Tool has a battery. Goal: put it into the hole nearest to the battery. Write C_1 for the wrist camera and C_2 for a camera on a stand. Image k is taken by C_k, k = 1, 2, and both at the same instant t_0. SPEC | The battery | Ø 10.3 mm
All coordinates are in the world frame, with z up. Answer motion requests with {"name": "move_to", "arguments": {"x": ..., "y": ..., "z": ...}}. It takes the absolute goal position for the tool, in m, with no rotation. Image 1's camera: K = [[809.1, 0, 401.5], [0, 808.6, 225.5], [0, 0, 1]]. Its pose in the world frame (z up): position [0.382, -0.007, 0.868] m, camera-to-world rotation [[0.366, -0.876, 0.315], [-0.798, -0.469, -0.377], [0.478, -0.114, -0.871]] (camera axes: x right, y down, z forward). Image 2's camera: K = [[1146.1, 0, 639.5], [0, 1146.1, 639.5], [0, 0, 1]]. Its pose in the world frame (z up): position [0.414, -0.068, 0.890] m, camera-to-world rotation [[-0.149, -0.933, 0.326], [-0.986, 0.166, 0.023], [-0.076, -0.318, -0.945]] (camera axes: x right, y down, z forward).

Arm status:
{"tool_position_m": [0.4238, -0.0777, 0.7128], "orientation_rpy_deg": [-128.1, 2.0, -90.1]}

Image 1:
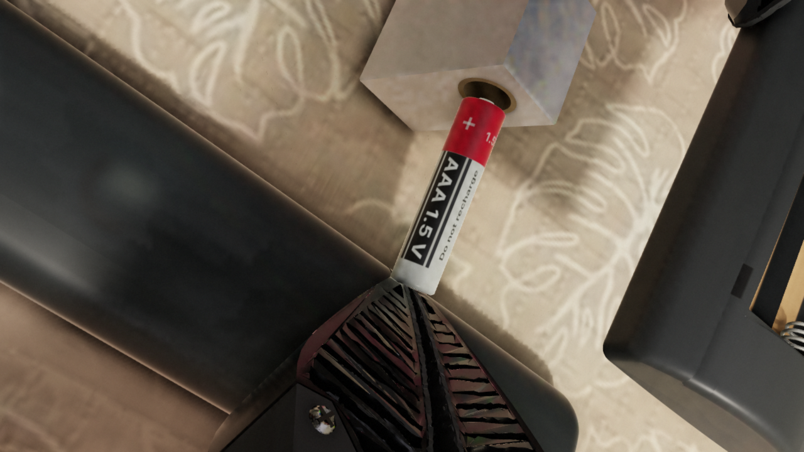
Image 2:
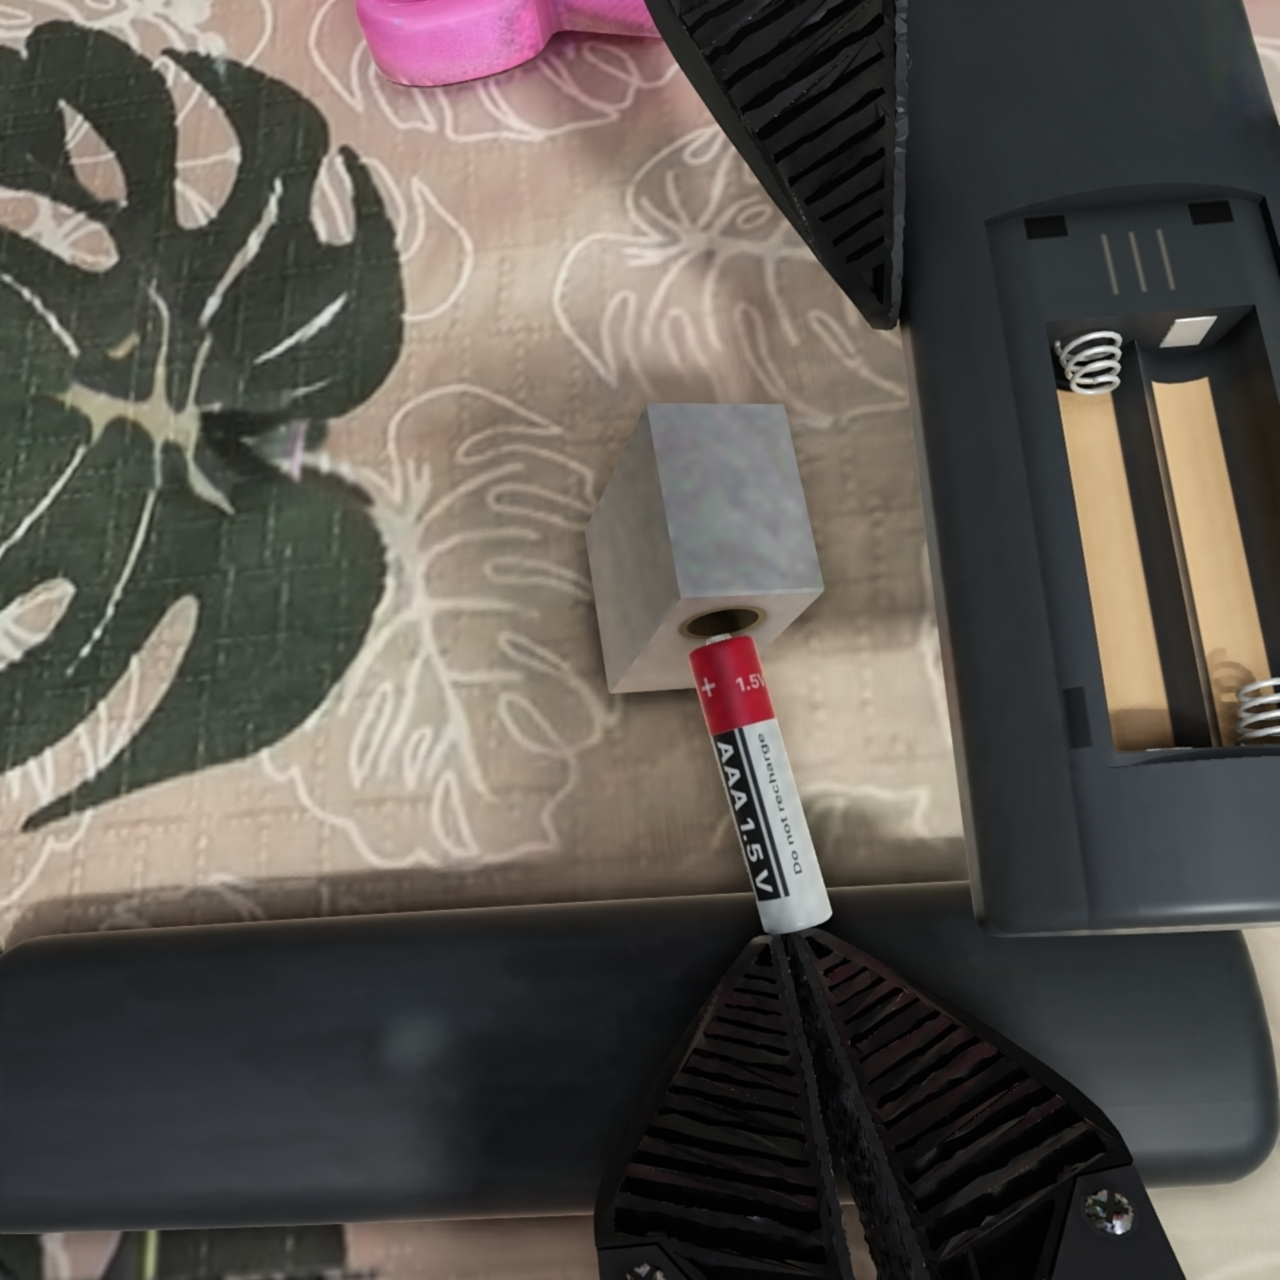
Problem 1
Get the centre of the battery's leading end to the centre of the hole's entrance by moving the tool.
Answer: {"name": "move_to", "arguments": {"x": 0.4271, "y": -0.0790, "z": 0.7092}}
